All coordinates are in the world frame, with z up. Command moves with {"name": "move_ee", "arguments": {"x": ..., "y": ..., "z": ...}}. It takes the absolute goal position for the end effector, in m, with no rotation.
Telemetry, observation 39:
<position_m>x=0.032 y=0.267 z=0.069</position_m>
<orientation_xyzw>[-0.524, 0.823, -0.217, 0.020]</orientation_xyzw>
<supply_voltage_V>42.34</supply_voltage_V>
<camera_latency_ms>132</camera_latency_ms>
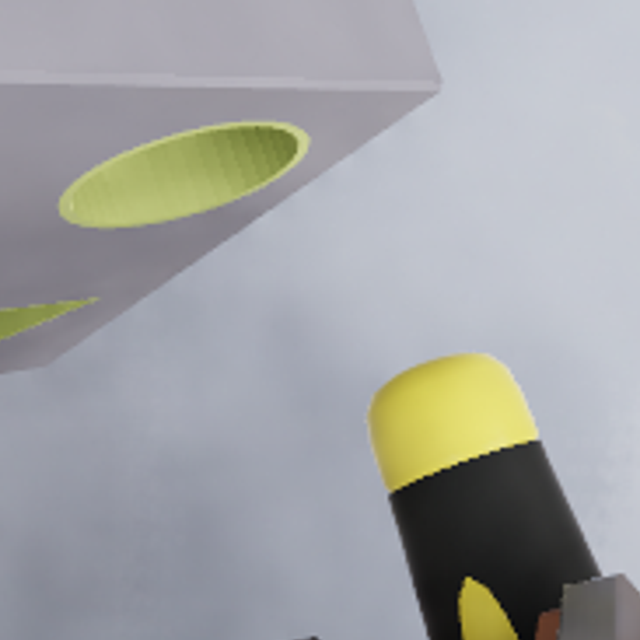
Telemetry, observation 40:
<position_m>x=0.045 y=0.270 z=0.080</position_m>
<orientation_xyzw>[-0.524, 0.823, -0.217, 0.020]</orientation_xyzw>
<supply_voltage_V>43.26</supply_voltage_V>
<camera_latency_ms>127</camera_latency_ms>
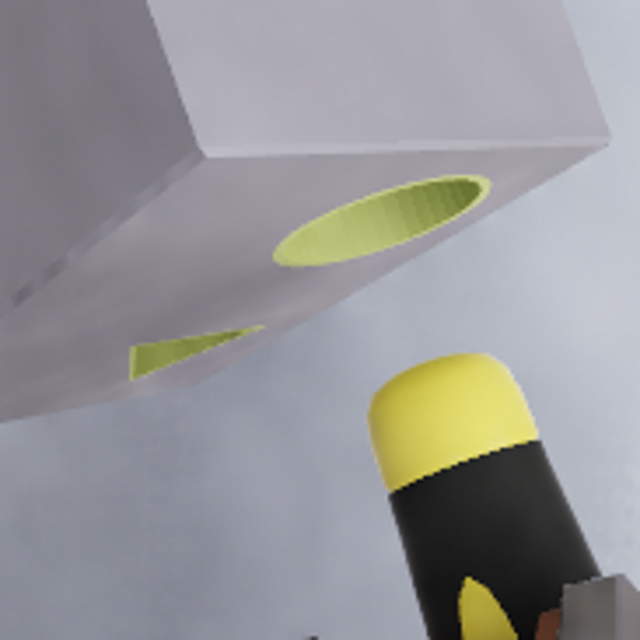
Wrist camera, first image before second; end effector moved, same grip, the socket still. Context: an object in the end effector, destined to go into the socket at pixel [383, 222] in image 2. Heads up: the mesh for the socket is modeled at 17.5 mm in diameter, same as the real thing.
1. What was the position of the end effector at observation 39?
x=0.032 y=0.267 z=0.069
